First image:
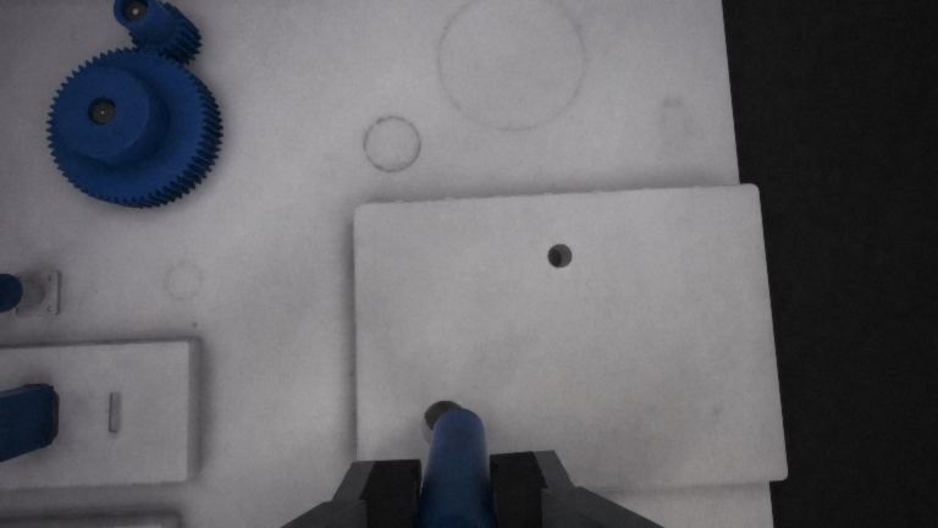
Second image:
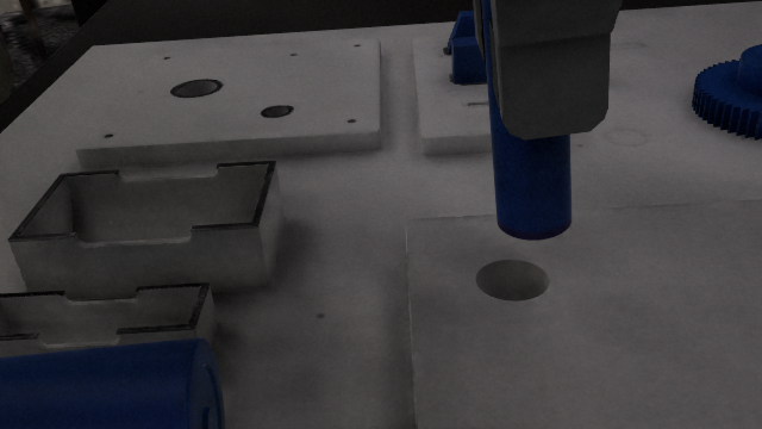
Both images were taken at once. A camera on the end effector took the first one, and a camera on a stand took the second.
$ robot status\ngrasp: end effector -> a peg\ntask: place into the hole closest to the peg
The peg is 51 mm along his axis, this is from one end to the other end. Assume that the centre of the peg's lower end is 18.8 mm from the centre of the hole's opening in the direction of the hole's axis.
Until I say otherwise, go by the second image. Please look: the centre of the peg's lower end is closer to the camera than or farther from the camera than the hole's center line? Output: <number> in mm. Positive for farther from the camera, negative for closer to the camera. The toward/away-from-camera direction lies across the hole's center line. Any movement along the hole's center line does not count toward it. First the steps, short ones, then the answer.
The second image: leading end at [534, 221], hole at [512, 279]
The first image: leading end at [459, 433], hole at [445, 425]
Let g be the gap along the axis, d the offset away from the second image's camera, and s the offset to the right in the second image
s ≈ 4.5 mm
In the second image it looks 12.5 mm out along the axis: 0.82 g + 0.57 d - 0.01 s = 12.5
In the first image it looks 4.8 mm across the axis (right is positive): -1.0 d - 0.06 s = 4.8
Solving: g = 18.8 mm, d = -5.1 mm
Final answer: -5.1

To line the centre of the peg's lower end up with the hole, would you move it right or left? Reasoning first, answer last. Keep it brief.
Leading end at [534, 221], hole at [512, 279]
Gap along the axis ≈ 18.8 mm
Pushed straight in, it lands at [531, 292]
Its miss has a component of 19.6 px right
Scale that way ≈ 4.38 px/mm
Offset = 19.6 / 4.38 = 4.5 mm
Final answer: Left

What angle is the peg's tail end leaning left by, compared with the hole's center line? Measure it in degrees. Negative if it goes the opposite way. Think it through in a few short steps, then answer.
Leading end at [534, 221]
10 mm back along its center line: [532, 181]
If it were straight, that would be at [535, 180]
The difference has a component of 3.2 px left
At about 4.84 px/mm, that's 3.2 / 4.84 = 0.7 mm
Its tail end leans asin(0.7 / 10) = 4° that way, so its leading end points right
Final answer: 4
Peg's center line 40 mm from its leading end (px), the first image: [456, 519]
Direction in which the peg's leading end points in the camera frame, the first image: [-0.01, 0.01, 1.00]
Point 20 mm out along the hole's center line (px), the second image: [513, 205]
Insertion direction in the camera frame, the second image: [0.07, 0.87, 0.50]
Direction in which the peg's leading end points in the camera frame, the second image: [0.14, 0.86, 0.50]
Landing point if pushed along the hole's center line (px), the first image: [460, 414]
